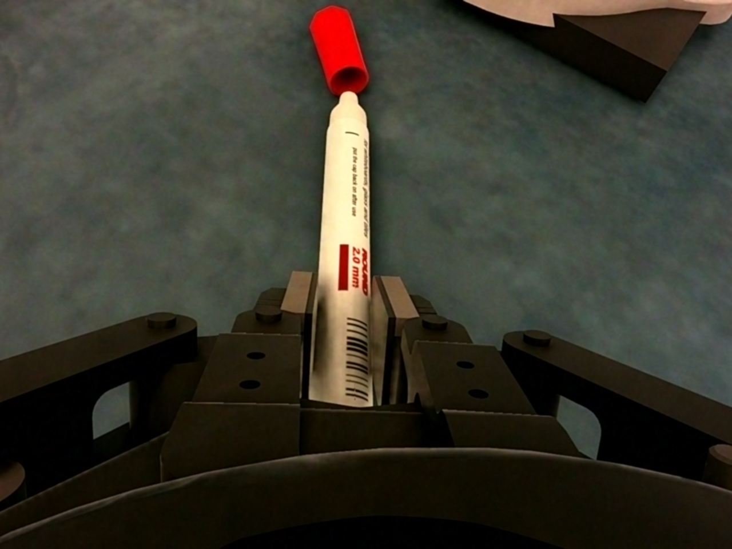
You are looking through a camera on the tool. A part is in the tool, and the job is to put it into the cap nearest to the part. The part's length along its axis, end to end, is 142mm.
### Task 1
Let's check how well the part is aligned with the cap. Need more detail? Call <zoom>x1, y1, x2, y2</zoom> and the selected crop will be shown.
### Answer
<zoom>290, 20, 400, 130</zoom>
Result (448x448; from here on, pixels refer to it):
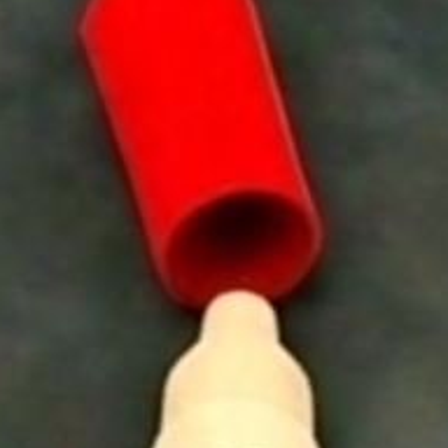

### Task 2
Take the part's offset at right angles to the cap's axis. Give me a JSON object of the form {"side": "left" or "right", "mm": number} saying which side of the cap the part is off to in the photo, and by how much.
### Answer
{"side": "left", "mm": 0.7}

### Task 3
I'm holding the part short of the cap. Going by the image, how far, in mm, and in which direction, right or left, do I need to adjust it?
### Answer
0.7 mm, right

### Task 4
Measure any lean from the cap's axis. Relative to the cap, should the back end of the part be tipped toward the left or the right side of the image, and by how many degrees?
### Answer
Toward the right side, 11 degrees

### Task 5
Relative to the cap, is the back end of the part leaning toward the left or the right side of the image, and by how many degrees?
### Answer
Toward the left side, 11 degrees

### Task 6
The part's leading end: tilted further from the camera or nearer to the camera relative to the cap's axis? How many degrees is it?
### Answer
further, 12 degrees

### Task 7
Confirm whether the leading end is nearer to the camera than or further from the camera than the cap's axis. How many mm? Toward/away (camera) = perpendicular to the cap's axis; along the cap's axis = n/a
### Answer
further, 2.2 mm

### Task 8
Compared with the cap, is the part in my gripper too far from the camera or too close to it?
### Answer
It's too far from the camera.

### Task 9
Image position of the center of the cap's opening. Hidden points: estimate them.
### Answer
(239, 250)

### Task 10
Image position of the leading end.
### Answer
(241, 282)

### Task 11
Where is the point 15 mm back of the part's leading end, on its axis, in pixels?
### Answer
(238, 385)

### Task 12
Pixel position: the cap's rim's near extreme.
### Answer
(223, 197)

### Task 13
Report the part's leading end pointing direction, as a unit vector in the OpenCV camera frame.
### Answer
[0.00, -0.80, 0.61]

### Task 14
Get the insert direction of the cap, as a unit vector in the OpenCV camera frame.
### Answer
[-0.23, -0.86, 0.45]

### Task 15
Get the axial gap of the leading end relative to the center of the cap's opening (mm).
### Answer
1.5 mm

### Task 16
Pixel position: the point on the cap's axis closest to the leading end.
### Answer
(243, 262)

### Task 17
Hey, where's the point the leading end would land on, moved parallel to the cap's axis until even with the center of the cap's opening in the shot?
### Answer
(237, 270)
